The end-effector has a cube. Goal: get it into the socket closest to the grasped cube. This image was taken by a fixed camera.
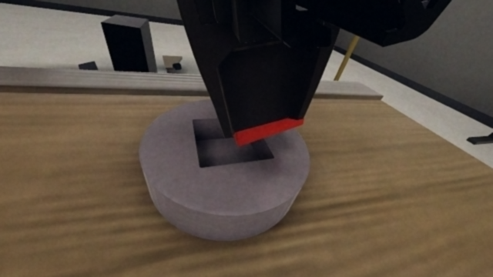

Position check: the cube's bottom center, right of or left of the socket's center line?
right

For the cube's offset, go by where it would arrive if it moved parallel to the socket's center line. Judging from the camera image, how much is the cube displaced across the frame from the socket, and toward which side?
10 mm toward the right

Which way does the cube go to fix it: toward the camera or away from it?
Toward the camera, 7 mm.

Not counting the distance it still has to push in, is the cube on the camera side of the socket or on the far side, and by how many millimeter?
On the far side, 7 mm.

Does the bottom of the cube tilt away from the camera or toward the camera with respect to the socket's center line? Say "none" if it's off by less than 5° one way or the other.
away

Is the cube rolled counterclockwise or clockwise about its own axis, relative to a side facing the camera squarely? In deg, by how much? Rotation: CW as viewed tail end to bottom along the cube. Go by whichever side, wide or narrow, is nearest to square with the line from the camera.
counterclockwise, 22.2°

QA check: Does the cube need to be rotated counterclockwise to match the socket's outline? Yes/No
No
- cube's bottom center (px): (257, 114)
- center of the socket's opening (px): (230, 137)
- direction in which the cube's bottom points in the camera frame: [0.08, 0.69, 0.72]
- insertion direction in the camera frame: [-0.15, 0.76, 0.63]

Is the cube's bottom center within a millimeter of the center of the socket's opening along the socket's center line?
no
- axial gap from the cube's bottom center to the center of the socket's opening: 10 mm
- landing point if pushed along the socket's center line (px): (253, 132)
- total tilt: 15.0°
